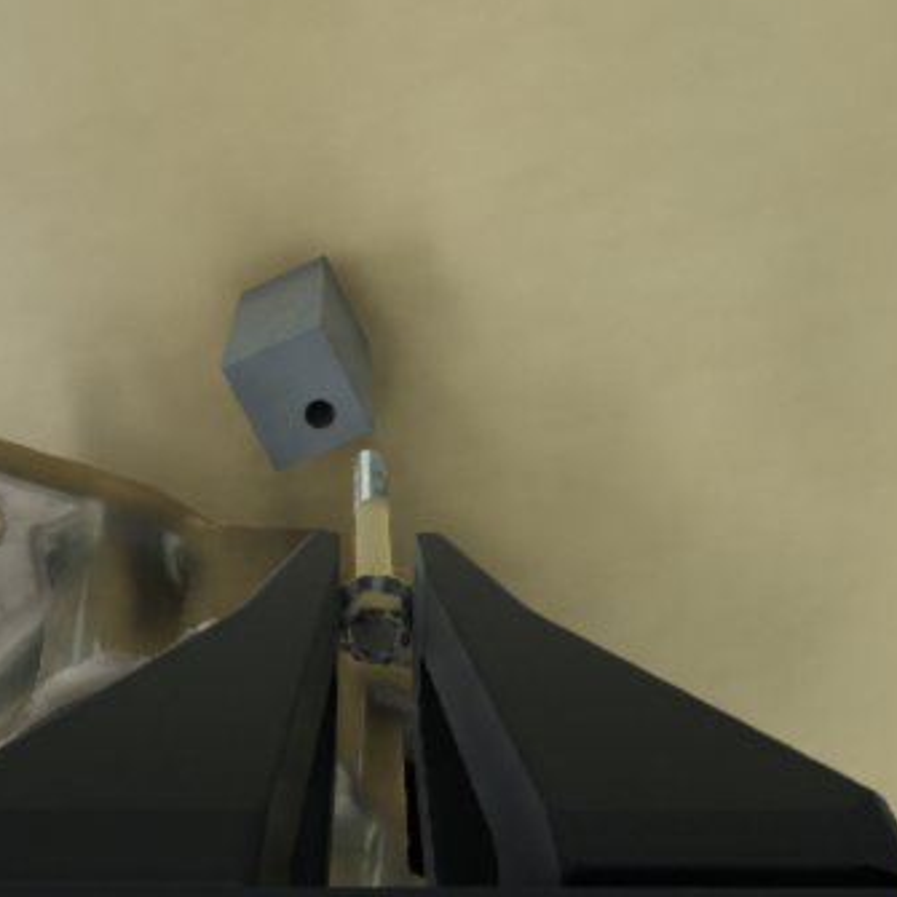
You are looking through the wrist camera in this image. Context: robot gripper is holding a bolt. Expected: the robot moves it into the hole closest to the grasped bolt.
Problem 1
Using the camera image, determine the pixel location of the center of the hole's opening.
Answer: [320, 414]
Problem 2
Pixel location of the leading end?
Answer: [370, 462]
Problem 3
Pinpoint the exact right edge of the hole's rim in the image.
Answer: [335, 414]
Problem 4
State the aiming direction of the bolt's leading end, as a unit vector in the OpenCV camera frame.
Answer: [-0.01, -0.21, 0.98]
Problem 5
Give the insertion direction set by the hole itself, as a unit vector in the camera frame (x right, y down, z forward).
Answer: [-0.02, -0.32, 0.95]
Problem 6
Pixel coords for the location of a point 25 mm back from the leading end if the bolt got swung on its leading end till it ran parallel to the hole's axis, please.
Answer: [372, 535]
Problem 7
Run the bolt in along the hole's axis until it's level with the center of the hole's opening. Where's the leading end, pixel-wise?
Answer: [367, 400]
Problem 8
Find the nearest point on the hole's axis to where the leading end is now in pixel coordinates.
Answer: [316, 477]
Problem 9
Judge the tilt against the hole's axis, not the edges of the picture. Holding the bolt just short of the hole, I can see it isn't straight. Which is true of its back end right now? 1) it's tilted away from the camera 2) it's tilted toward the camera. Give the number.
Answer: 2
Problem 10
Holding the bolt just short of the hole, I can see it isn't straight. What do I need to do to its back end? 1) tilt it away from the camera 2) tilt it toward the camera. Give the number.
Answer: 1
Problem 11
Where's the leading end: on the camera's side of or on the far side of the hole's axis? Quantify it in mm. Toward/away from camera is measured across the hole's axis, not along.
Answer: 3 mm to the camera's side
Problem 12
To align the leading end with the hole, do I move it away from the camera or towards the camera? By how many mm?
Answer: 3 mm away
